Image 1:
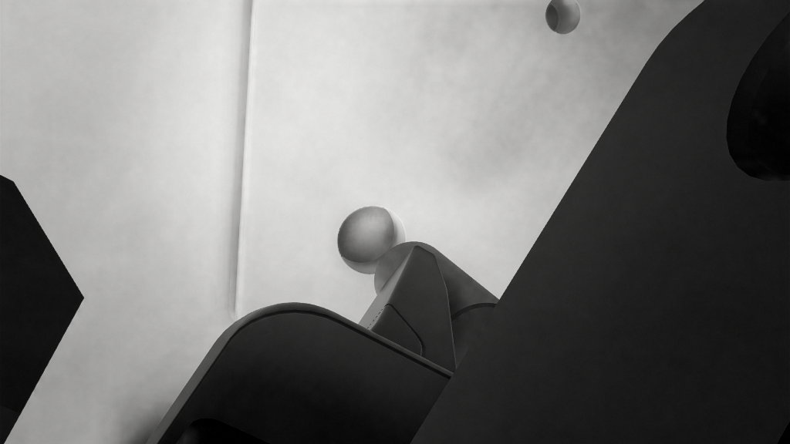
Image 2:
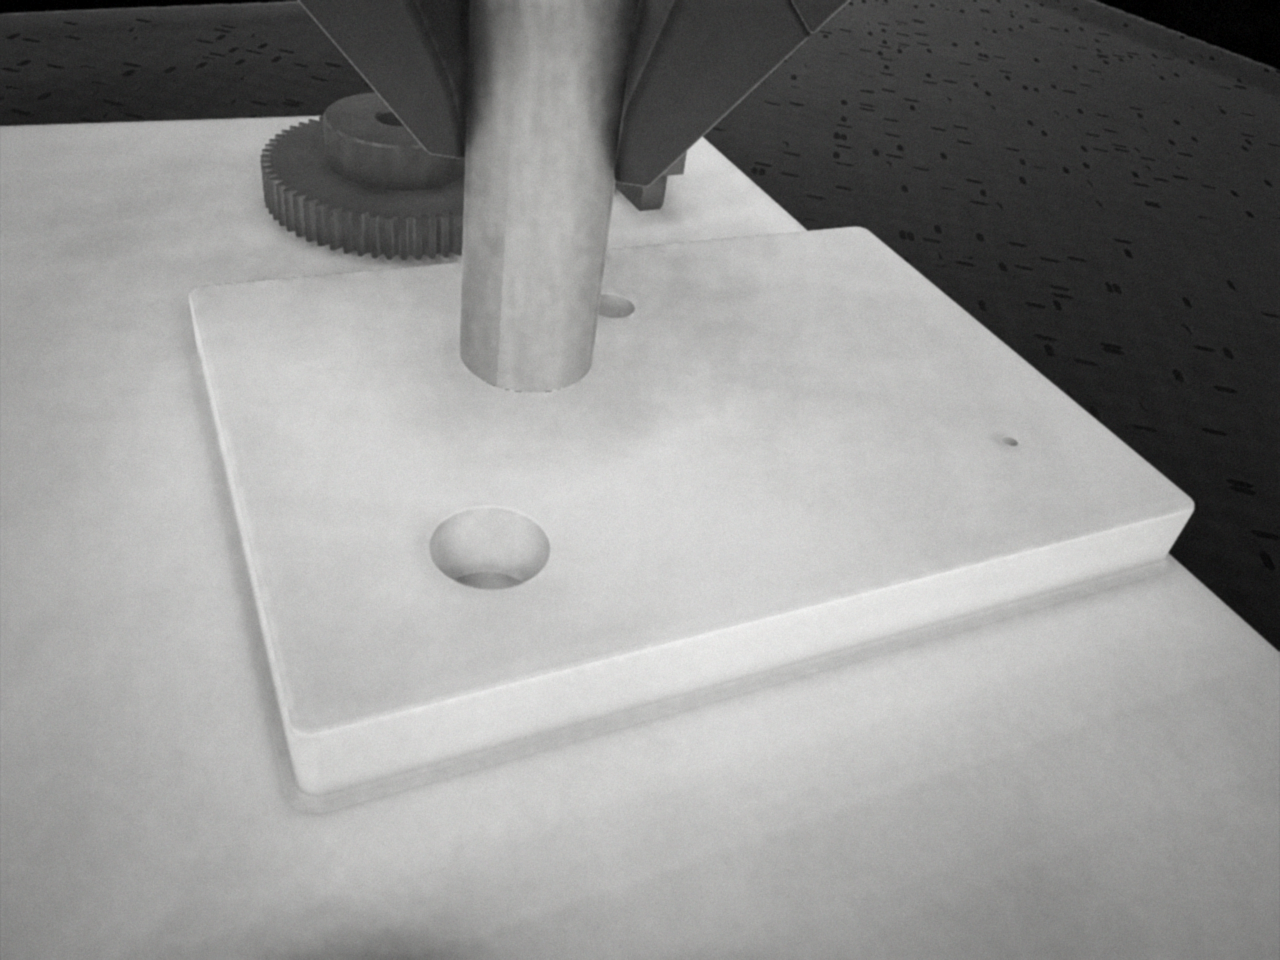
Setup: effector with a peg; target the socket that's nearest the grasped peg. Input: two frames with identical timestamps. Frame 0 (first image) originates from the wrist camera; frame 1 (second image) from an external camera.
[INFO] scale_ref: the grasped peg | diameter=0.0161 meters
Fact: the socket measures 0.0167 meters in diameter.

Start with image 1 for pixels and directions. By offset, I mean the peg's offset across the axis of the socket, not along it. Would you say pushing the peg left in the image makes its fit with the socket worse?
No
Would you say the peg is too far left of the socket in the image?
No
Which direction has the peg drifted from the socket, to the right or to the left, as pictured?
It has drifted to the right.
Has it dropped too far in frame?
Yes
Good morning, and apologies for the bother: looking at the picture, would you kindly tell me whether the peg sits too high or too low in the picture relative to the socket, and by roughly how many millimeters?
Too low, by 2.5 mm
